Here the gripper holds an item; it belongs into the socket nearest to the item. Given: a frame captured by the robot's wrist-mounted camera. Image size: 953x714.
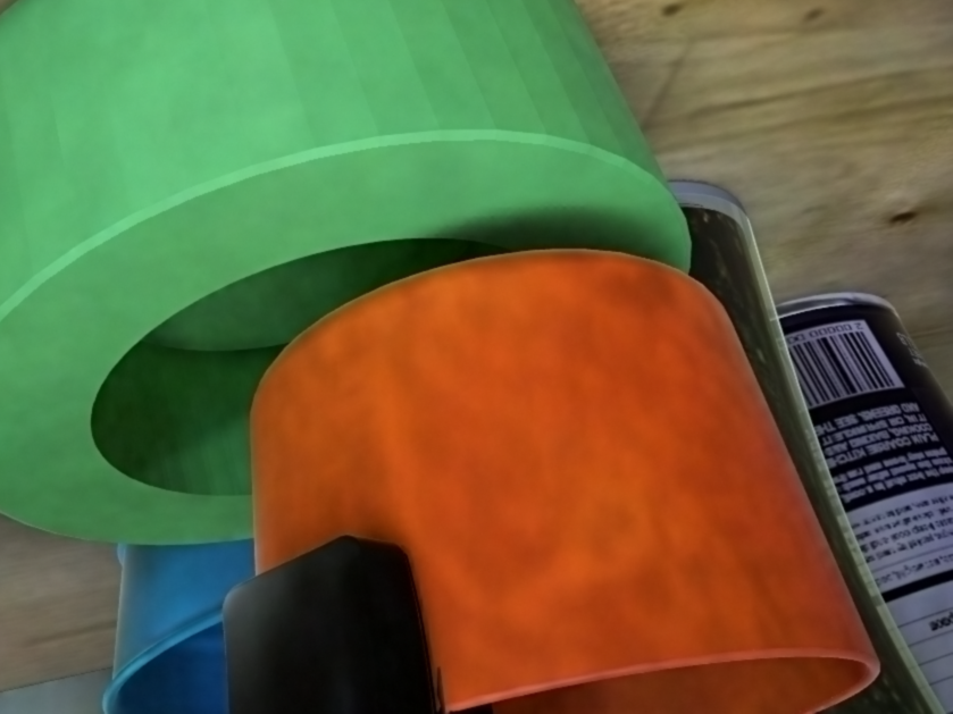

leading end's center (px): (483, 360)
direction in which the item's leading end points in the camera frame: [-0.16, -0.86, 0.49]
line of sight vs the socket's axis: 63 degrees
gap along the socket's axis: 7.2 mm
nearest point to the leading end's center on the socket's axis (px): (348, 427)
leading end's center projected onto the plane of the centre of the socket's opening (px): (467, 317)
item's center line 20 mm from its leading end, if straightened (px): (532, 490)

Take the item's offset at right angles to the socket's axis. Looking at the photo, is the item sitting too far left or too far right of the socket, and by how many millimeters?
Too far right, 21.0 mm

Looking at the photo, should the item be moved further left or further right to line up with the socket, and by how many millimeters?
Further left, 21.0 mm

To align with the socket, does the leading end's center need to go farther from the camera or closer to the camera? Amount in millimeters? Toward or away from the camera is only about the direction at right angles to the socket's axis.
6.9 mm farther

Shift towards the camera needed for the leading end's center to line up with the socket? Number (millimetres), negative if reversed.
-6.9

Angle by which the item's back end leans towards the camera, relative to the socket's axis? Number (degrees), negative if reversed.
-1

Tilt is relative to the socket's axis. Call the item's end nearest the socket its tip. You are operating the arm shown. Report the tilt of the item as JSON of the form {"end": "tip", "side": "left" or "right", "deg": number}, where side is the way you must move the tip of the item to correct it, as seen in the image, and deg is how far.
{"end": "tip", "side": "left", "deg": 7}

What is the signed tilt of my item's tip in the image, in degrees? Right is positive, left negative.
7°
